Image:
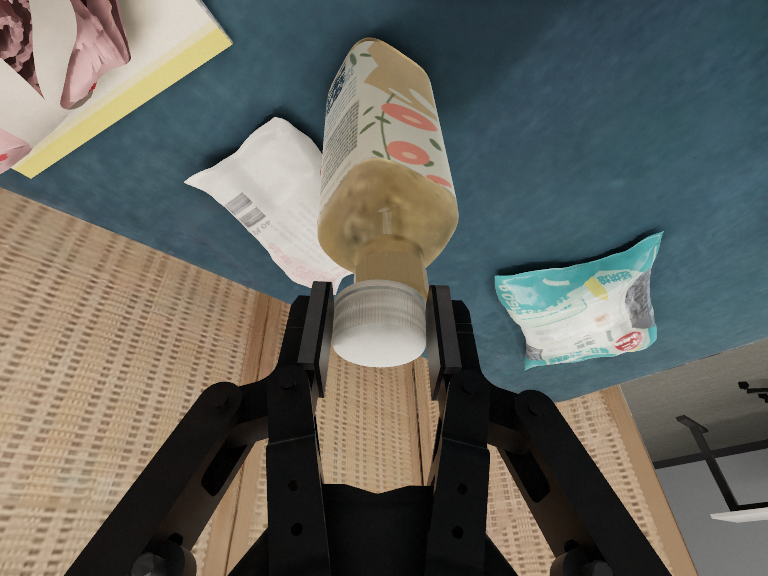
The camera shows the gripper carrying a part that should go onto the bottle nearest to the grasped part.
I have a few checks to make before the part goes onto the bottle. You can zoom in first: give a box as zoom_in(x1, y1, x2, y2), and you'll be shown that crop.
zoom_in(270, 200, 460, 390)
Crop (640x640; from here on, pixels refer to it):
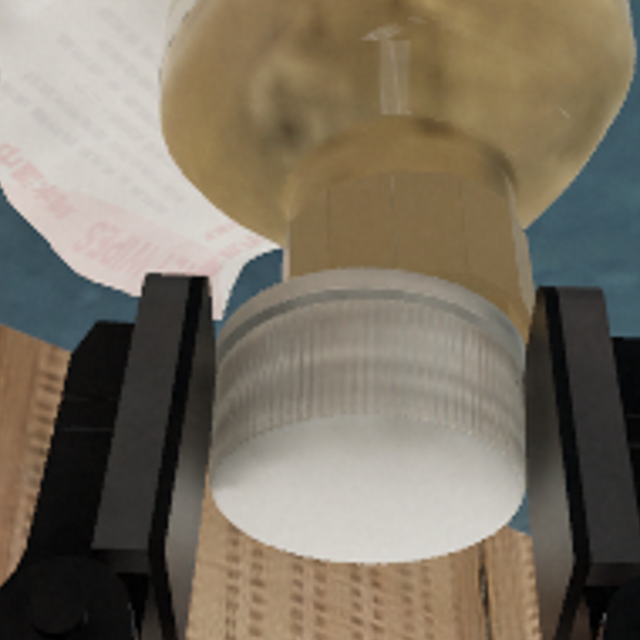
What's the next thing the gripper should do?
Tilt the part's back end 3° right, pivoting on its leading end. Shift the part 5.1 mm right and 2.6 mm away from the camera. Then slide it straight on.
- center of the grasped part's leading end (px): (369, 361)
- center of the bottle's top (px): (410, 346)
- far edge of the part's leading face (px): (376, 441)
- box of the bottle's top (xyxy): [282, 268, 537, 413]
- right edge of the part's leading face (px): (525, 360)
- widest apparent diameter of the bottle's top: 256 px
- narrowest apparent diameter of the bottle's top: 144 px
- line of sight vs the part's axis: 56°
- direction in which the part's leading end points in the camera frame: [0.01, -0.80, 0.60]
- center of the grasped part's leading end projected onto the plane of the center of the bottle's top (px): (368, 337)
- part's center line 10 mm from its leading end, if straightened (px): (373, 432)
